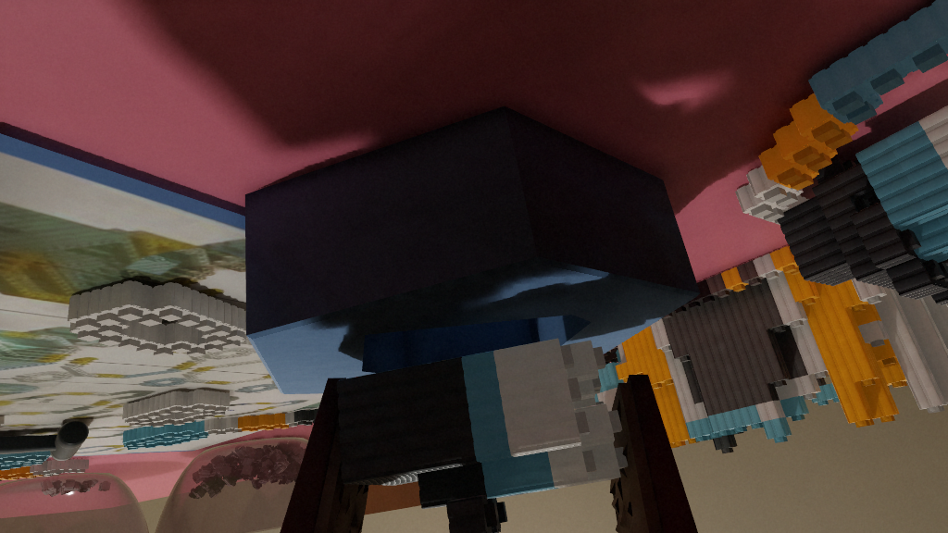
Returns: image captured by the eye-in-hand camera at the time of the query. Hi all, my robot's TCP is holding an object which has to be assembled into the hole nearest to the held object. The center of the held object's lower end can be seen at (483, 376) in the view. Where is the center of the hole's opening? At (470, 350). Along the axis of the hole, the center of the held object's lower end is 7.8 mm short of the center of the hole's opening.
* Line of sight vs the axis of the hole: 77°
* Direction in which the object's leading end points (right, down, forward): [-0.15, -0.91, 0.39]
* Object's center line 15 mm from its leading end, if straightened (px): (496, 451)
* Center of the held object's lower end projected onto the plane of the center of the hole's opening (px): (477, 339)
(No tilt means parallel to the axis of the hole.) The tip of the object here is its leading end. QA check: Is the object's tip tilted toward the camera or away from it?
The tip is tilted 2° away from the camera.
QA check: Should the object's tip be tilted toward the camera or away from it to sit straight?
The tip should be tilted 2° toward the camera.
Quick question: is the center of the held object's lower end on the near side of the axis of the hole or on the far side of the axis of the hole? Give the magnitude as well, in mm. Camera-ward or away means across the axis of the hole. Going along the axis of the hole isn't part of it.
9.0 mm to the near side
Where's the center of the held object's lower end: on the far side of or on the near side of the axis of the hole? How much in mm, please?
9.0 mm to the near side
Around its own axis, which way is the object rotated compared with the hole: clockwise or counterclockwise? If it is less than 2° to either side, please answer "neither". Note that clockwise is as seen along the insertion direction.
Counterclockwise
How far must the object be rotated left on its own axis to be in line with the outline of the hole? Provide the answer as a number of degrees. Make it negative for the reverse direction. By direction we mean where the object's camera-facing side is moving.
-21
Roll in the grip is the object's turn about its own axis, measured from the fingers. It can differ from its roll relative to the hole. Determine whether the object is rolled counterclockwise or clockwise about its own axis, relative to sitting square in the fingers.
Counterclockwise
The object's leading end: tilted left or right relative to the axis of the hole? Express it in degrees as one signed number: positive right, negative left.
1
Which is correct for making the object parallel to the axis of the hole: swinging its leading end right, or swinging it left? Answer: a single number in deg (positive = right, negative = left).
-1
